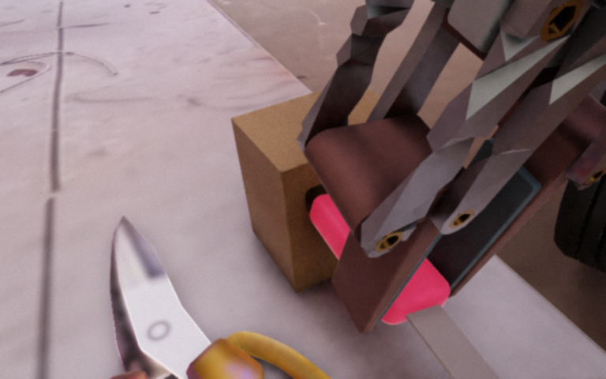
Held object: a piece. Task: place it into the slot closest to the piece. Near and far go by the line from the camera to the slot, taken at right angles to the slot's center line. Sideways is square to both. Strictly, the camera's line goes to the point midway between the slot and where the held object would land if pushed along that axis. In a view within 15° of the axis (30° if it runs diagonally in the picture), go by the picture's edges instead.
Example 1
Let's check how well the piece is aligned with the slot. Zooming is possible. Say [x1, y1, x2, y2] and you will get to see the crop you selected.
[230, 29, 580, 379]
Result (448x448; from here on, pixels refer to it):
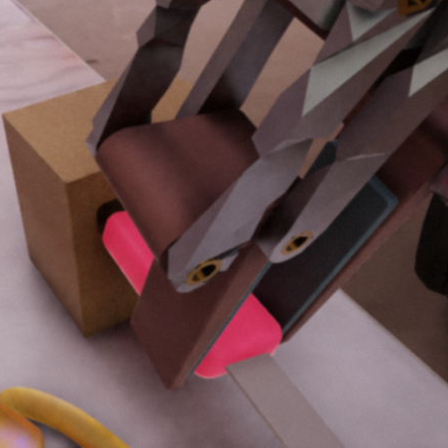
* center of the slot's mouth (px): (136, 206)
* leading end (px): (135, 219)
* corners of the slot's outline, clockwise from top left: (95, 206), (173, 176), (173, 207), (98, 237)
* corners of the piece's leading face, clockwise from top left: (106, 211), (170, 202), (161, 226), (99, 236)
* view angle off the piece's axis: 52°
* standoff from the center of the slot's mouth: 1.4 mm
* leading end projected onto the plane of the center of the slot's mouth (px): (133, 217)
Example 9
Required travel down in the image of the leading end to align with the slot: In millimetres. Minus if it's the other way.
-3.0
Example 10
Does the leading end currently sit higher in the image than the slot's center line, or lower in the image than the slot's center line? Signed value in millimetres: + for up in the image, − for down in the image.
-3.0
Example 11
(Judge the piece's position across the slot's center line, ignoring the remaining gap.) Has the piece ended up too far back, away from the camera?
Yes
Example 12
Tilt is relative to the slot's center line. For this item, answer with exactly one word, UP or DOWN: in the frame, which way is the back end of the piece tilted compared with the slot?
DOWN
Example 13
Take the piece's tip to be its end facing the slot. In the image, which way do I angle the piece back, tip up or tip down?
Tip down
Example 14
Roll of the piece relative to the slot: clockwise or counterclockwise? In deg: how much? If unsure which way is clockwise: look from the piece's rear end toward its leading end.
15° clockwise
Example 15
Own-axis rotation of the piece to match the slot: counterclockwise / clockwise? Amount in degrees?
15° counterclockwise
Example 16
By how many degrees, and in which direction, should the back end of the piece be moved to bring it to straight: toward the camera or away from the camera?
4°, toward the camera
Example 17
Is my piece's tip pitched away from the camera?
No.
